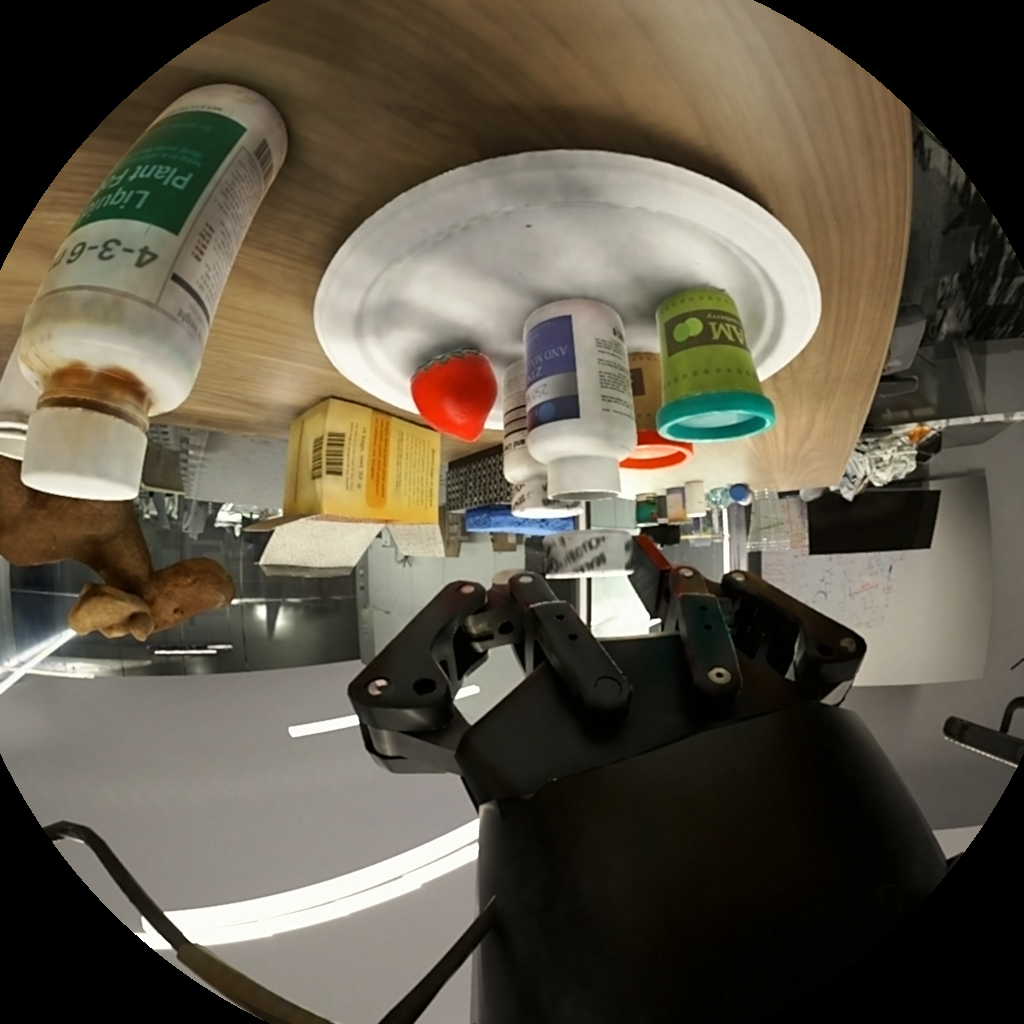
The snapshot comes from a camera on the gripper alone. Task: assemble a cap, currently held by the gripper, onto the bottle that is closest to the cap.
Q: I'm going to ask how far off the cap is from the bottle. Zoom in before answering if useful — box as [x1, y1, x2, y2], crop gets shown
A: [490, 450, 650, 610]
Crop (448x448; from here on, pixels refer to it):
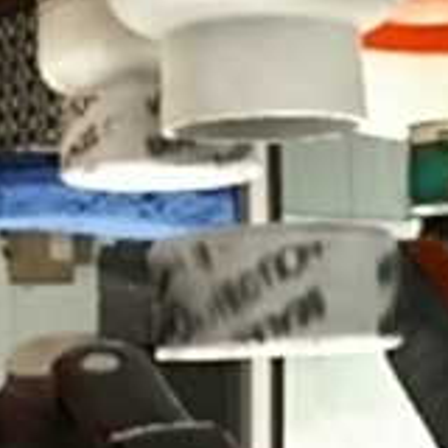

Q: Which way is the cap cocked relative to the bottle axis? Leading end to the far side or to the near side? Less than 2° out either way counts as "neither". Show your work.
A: If it were straight, the cap would be seen about 88° from end-on
It's seen about 83° from end-on
Its back end leans 88 - 83 = 5° to the near side, so its leading end points to the far side
Answer: far side

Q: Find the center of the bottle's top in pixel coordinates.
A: [265, 129]

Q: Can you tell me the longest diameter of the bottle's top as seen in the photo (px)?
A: 207

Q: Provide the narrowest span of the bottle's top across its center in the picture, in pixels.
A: 28

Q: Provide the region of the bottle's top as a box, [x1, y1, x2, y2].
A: [162, 114, 369, 143]

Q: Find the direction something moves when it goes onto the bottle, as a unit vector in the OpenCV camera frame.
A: [-0.01, -1.00, 0.10]

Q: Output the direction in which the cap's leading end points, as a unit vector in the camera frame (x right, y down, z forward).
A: [-0.02, -0.98, 0.18]

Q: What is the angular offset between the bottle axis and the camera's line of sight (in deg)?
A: 82

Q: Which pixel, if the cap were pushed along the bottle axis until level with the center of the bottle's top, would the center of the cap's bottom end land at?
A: [268, 137]
